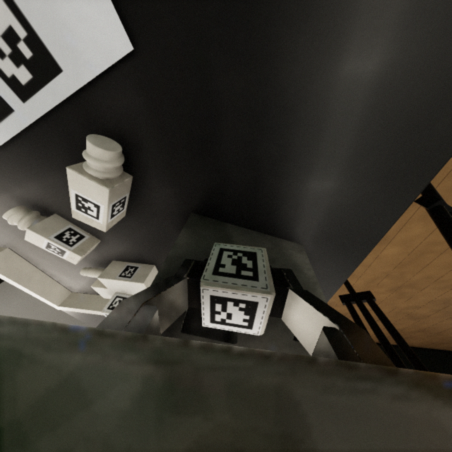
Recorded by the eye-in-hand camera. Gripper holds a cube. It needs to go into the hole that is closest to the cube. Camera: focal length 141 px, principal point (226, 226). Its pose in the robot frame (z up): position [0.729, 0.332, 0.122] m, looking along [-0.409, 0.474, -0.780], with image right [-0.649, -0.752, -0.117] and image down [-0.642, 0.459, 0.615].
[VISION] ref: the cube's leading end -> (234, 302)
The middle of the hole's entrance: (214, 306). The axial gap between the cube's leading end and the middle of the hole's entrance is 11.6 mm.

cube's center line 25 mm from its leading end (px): (237, 269)
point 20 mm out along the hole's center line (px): (222, 292)
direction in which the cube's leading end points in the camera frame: [-0.05, 0.89, 0.45]
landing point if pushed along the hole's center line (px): (228, 310)
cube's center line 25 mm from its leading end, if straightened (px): (250, 280)
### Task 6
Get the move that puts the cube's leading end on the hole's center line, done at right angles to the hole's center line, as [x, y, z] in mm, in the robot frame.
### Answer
[7.6, 5.1, 0.0]
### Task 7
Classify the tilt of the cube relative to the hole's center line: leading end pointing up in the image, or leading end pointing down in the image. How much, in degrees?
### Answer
down, 13°
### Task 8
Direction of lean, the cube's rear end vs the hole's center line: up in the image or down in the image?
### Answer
up
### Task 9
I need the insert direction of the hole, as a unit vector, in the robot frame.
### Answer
[-0.56, 0.83, 0.00]
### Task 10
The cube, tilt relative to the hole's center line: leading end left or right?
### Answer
right
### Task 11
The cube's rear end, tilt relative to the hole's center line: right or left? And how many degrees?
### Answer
left, 12°
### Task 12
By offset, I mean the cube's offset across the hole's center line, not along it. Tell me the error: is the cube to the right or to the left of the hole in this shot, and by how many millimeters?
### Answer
To the right, 9 millimeters
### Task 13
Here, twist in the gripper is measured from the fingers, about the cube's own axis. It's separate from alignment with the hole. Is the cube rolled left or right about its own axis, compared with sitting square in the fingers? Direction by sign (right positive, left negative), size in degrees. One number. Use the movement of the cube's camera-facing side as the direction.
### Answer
-2
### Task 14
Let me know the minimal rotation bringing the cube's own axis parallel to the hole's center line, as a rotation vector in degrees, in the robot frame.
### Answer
[-10, -6, -14]
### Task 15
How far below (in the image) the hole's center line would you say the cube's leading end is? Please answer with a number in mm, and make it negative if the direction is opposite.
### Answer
+1
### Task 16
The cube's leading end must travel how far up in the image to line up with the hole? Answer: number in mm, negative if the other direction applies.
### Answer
+1
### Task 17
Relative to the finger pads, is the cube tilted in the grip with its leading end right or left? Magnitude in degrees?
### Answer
0°
